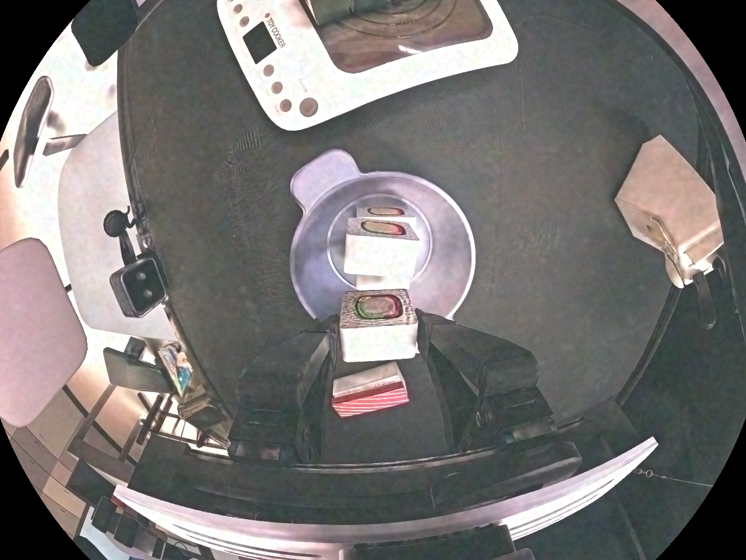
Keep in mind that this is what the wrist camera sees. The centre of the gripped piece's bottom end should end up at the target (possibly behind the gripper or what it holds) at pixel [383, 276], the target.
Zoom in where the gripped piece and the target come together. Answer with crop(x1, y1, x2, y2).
crop(310, 220, 460, 370)
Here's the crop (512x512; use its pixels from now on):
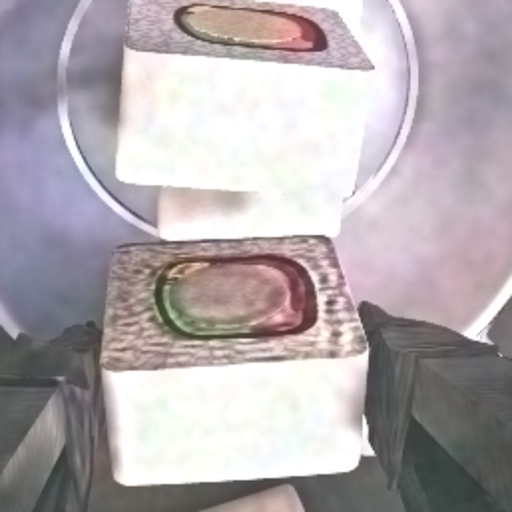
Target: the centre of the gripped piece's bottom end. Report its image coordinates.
x=223, y=290
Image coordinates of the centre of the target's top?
x=252, y=192
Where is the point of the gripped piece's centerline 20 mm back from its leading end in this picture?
x=231, y=356
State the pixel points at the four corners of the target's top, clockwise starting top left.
x=159, y=143, x=346, y=140, x=339, y=238, x=161, y=242
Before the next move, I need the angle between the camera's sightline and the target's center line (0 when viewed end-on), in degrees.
26.5
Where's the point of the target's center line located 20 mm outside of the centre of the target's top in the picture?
x=263, y=241
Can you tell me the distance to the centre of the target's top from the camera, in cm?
18.4 cm
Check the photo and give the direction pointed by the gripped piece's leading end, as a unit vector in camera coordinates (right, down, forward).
[-0.06, -0.44, 0.90]
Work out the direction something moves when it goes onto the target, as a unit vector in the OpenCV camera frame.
[-0.06, -0.45, 0.89]
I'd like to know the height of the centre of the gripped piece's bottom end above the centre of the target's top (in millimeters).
25.4
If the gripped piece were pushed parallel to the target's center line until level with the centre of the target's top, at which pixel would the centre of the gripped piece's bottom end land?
x=214, y=223
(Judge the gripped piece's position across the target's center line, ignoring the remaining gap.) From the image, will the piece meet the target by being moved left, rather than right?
No
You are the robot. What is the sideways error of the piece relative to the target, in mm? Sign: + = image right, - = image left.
-8.4 mm
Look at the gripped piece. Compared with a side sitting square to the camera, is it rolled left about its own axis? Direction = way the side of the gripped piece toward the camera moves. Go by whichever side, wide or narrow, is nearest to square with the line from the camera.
no
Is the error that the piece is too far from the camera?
Yes
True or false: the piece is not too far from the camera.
False
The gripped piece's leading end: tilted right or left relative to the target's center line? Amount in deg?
0.1 degrees left
